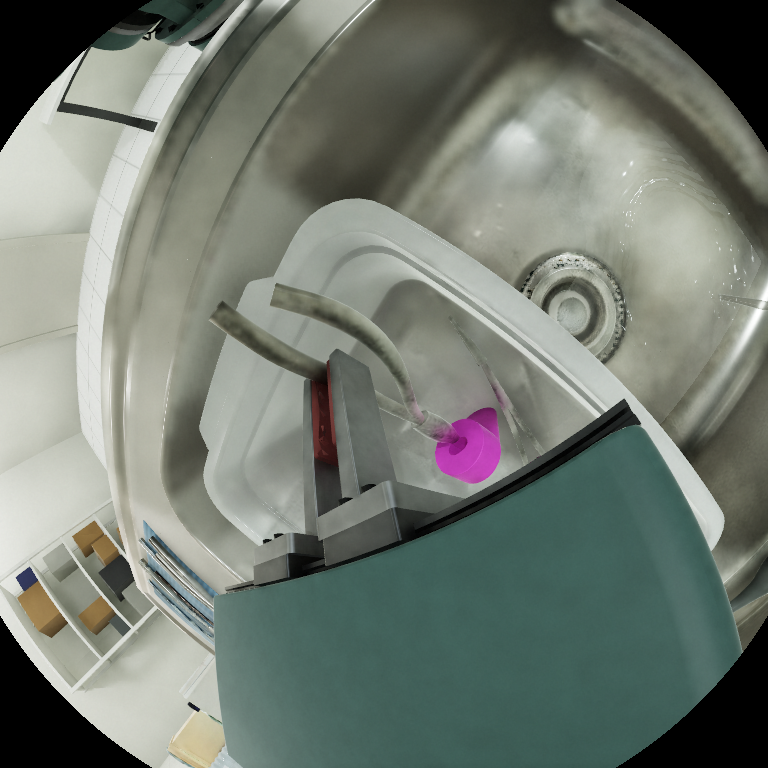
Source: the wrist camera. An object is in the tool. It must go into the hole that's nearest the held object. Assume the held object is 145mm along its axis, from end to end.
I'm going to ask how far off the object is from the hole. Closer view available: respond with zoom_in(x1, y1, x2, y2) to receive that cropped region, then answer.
zoom_in(400, 390, 500, 490)
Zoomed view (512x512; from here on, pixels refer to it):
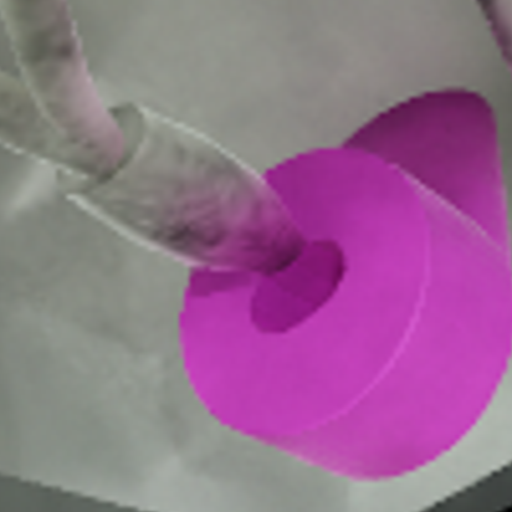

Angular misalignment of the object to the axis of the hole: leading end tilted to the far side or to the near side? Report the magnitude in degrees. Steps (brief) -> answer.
If it were straight, the object would be seen about 44° from end-on
It's seen about 38° from end-on
Its tail end leans 44 - 38 = 6° to the near side, so its leading end points to the far side
Answer: far side, 6°

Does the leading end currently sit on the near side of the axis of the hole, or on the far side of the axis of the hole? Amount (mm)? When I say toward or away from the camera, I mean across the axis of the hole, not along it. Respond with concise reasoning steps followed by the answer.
Leading end at (281, 252), hole at (297, 287)
Gap along the axis ≈ 1.1 mm
Pushed straight in, it lands at (286, 255)
Its miss has a component of 25.0 px to the far side
Scale that way ≈ 6.17 px/mm
Offset = 25.0 / 6.17 = 4.1 mm
Answer: far side, 4.1 mm
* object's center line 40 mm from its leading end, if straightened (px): (43, 111)
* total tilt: 6°
